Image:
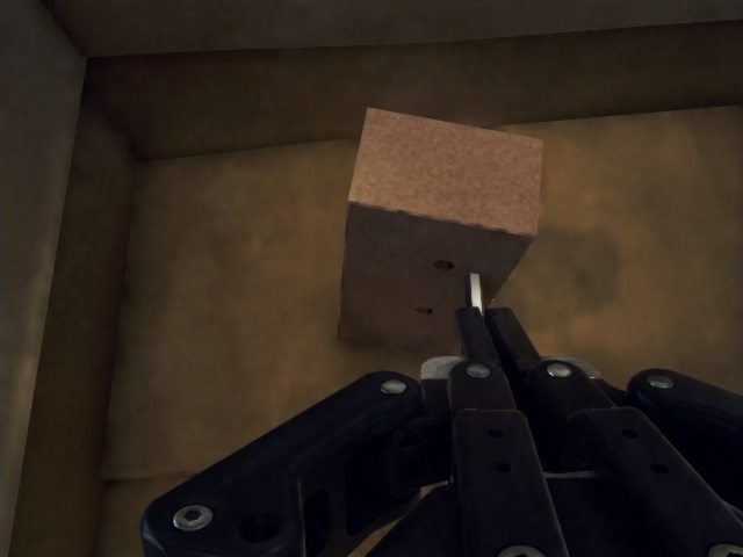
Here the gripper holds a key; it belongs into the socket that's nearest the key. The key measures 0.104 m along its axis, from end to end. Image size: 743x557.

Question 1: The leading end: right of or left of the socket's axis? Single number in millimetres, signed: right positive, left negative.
9

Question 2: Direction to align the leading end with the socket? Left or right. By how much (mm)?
9 mm left

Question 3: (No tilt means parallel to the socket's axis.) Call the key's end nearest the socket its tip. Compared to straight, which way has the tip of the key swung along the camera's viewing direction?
Away from the camera

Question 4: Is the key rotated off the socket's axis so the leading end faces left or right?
Left

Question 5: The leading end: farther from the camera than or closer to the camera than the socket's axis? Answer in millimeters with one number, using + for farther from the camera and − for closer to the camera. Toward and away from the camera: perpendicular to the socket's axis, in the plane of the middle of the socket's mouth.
1
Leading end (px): [472, 277]
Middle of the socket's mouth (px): [443, 265]
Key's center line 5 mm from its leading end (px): [473, 290]
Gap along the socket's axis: 3 mm
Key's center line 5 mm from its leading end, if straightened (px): [471, 291]
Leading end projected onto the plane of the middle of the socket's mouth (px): [473, 270]
